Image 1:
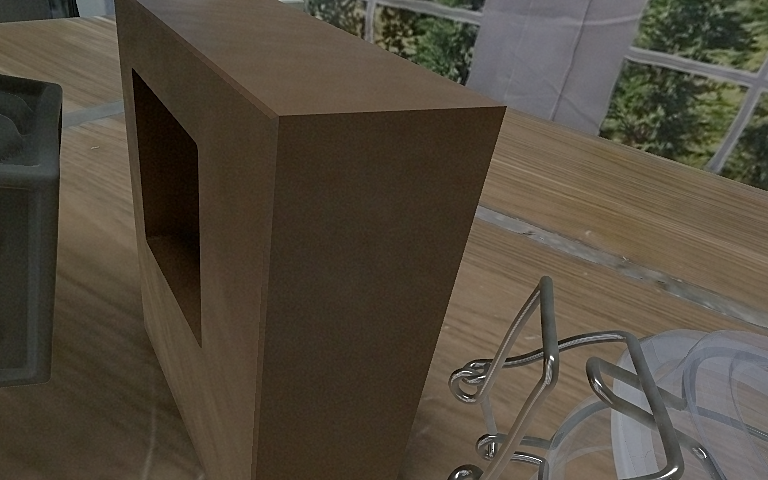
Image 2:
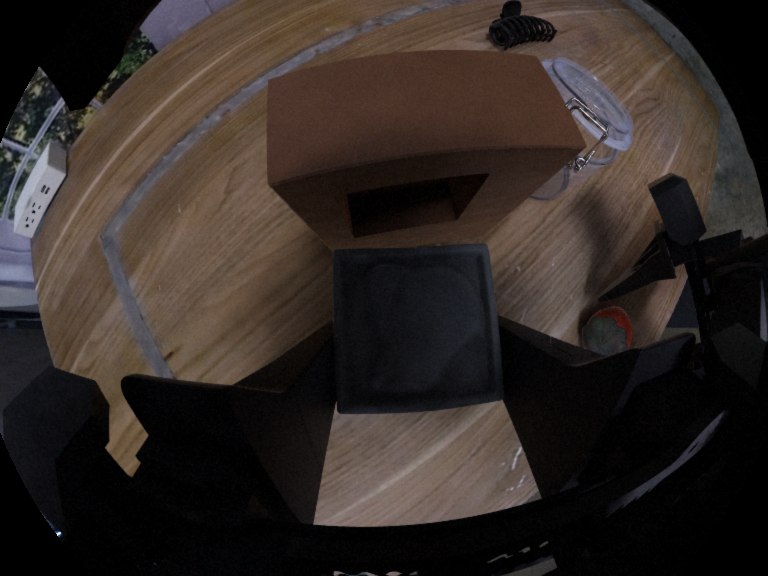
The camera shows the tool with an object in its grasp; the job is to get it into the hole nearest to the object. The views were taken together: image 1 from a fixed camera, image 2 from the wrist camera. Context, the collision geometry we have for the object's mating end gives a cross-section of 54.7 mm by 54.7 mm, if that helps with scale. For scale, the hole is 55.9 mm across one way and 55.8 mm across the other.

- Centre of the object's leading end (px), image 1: (58, 225)
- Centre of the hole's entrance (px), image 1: (165, 204)
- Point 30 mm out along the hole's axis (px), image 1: (28, 222)
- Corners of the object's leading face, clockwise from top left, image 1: (63, 83), (62, 175), (52, 385), (56, 255)
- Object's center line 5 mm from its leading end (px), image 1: (34, 224)
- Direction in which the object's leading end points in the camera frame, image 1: [0.84, 0.03, 0.54]
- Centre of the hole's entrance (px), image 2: (410, 210)
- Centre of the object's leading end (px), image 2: (407, 268)
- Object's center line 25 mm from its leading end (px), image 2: (411, 326)
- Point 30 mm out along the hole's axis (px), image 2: (424, 278)
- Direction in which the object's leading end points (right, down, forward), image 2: [-0.05, -0.97, 0.25]
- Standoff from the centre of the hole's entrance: 24.0 mm
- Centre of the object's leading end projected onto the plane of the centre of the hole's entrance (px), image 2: (396, 216)
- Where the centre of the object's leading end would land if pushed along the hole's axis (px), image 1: (160, 211)
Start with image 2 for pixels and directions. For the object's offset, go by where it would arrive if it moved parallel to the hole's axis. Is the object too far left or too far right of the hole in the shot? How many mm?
Left, 6.2 mm
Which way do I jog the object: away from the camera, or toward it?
toward
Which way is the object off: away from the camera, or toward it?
away
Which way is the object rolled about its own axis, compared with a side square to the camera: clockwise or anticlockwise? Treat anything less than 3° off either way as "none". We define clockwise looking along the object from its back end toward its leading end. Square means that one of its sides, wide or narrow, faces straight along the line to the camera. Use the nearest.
Clockwise
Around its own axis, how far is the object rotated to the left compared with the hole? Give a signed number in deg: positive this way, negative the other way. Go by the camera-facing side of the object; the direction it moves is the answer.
-1
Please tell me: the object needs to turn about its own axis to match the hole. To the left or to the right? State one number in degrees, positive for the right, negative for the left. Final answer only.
-1
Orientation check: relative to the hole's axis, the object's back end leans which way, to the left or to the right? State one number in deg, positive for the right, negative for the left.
-6
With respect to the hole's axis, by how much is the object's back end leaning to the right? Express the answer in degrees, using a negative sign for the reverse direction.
-6
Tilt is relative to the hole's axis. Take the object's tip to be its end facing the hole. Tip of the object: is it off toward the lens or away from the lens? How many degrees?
Away from the lens, 10°
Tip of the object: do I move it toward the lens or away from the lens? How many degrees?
Toward the lens, 10°
